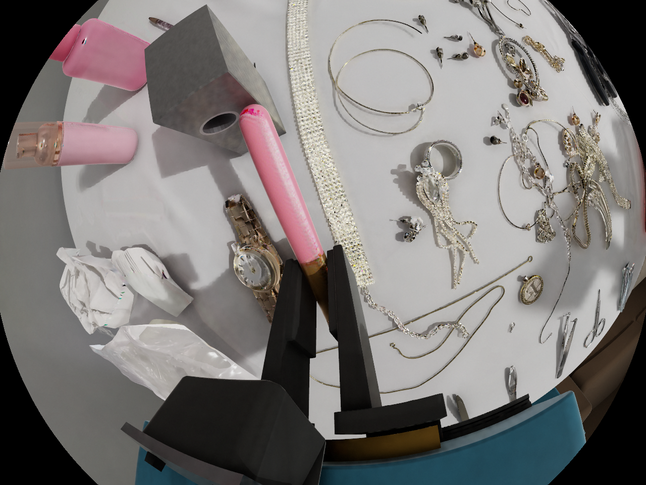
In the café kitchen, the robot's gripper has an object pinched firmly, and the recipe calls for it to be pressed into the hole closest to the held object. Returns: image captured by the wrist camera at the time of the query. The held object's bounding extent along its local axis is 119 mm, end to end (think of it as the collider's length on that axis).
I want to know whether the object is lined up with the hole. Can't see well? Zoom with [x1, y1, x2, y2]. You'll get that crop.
[130, 50, 310, 230]
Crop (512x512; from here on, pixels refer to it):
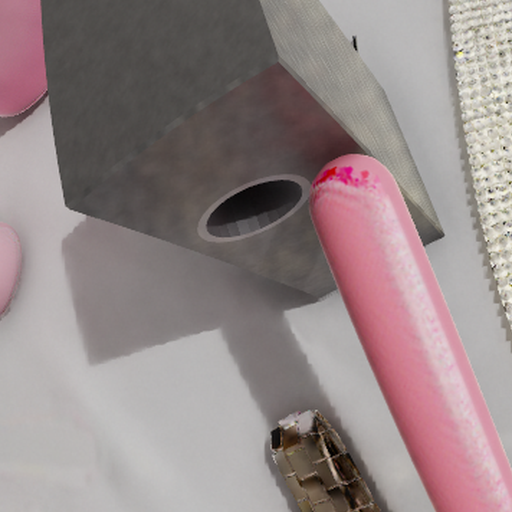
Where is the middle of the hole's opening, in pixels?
[254, 209]
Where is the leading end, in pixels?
[337, 159]
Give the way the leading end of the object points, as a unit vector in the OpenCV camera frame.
[-0.35, -0.86, -0.37]
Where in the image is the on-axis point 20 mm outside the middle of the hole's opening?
[293, 323]
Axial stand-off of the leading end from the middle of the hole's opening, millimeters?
0.9 mm
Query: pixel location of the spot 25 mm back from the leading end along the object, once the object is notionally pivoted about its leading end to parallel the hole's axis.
[395, 309]
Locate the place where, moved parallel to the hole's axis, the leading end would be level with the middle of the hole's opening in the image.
[335, 155]
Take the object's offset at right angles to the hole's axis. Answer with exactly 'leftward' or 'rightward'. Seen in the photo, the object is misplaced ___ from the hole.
rightward
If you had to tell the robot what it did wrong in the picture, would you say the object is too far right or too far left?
I'd say it's too far right.
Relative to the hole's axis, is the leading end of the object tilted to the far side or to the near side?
near side
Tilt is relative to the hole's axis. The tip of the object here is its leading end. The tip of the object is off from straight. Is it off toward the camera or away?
toward
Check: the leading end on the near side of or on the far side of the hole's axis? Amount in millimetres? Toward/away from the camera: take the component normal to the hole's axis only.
6.7 mm to the near side
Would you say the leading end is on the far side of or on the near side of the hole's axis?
near side
